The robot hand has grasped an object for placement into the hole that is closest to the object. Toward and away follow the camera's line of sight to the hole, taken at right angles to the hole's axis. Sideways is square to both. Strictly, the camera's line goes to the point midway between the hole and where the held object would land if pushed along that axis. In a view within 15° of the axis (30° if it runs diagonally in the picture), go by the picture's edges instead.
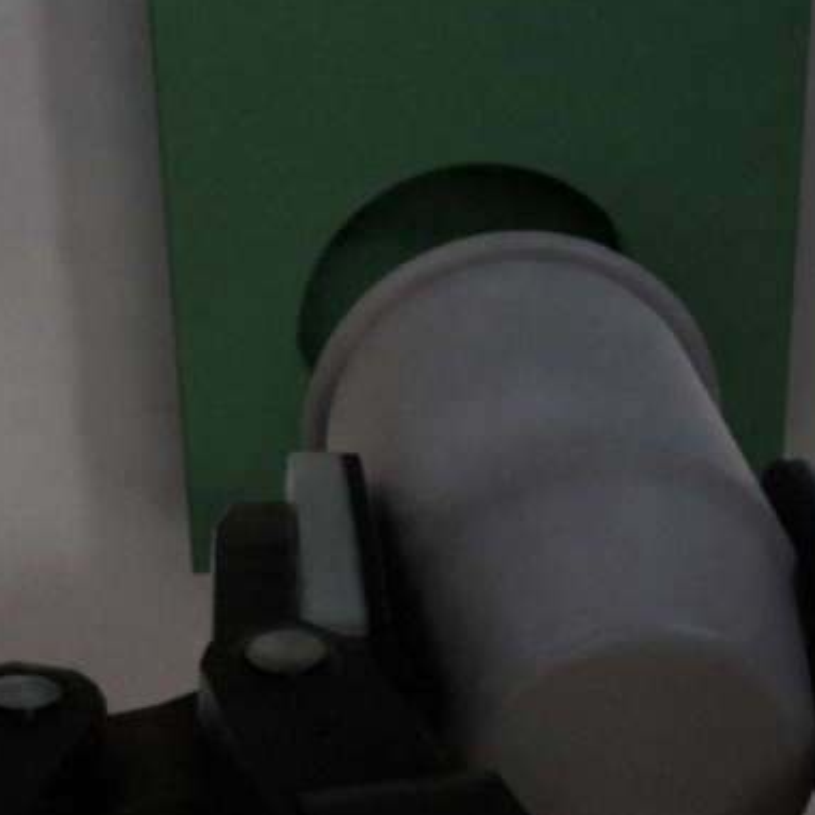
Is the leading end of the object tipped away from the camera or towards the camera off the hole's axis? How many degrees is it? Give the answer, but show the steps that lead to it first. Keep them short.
If it were straight, the object would be seen about 24° from end-on
It's seen about 24° from end-on
Its rear end leans 24 - 24 = 0°
So: 0 degrees
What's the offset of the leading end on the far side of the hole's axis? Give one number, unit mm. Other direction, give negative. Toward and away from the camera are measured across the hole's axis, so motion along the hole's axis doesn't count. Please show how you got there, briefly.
Leading end at (507, 424), hole at (473, 336)
Gap along the axis ≈ 49.2 mm
Pushed straight in, it lands at (453, 291)
Its miss has a component of 49.4 px towards the camera
Scale that way ≈ 6.7 px/mm
Offset = 49.4 / 6.7 = 7.4 mm
So: -7.4
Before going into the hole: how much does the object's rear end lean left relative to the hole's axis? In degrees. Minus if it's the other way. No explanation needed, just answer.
1
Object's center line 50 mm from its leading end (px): (587, 645)
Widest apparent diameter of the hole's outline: 357 px
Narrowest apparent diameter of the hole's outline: 328 px
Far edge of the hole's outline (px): (533, 484)
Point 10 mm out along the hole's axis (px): (483, 361)
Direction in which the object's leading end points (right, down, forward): [0.01, -0.39, 0.92]
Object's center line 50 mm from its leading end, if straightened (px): (595, 639)
